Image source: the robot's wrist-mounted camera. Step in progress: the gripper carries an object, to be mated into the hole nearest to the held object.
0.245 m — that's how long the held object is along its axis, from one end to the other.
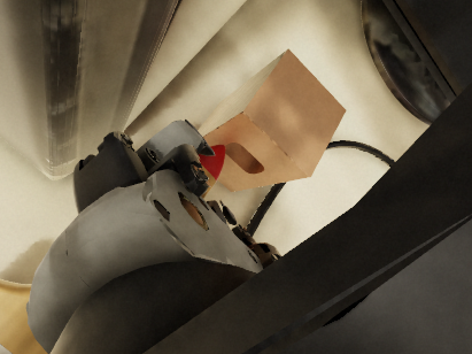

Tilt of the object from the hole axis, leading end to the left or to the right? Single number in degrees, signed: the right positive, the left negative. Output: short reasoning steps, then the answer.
Leading end at [223, 145]
20 mm back along its center line: [205, 166]
If it were straight, that would be at [207, 167]
The difference has a component of 2.5 px to the left
At about 1.54 px/mm, that's 2.5 / 1.54 = 1.6 mm
Its back end leans asin(1.6 / 20) = 5° that way, so its leading end points to the right
Final answer: +5
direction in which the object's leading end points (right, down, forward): [0.64, -0.69, 0.33]
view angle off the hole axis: 58°
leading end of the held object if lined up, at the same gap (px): [242, 159]
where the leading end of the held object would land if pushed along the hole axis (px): [224, 144]
